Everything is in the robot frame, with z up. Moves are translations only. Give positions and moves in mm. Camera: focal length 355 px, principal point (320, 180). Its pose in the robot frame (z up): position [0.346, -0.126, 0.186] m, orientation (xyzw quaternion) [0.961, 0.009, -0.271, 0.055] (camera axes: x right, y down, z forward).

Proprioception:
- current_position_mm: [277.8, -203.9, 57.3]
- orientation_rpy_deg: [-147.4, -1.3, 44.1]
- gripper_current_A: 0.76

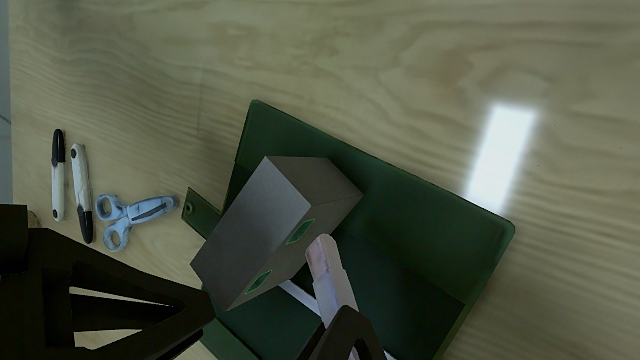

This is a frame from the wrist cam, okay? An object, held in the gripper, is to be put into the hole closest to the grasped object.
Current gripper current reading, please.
0.76 A

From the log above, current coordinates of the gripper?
[277.8, -203.9, 57.3]
